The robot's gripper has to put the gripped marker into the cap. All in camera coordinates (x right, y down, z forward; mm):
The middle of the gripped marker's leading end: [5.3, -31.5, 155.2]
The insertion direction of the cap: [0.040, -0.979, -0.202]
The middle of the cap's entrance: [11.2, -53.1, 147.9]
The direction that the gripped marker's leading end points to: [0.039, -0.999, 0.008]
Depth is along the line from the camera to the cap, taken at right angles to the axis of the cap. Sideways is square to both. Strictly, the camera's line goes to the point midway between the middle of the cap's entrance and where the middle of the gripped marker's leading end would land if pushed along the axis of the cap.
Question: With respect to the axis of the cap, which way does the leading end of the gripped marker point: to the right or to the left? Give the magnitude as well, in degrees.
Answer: 1 deg left

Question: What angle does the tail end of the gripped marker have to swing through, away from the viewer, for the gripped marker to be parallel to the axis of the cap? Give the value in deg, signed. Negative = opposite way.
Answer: 12

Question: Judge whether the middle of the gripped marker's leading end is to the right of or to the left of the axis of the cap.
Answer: Left

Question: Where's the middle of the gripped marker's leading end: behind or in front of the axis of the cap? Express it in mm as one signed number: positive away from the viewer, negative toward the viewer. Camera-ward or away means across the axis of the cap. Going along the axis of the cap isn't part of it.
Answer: 3
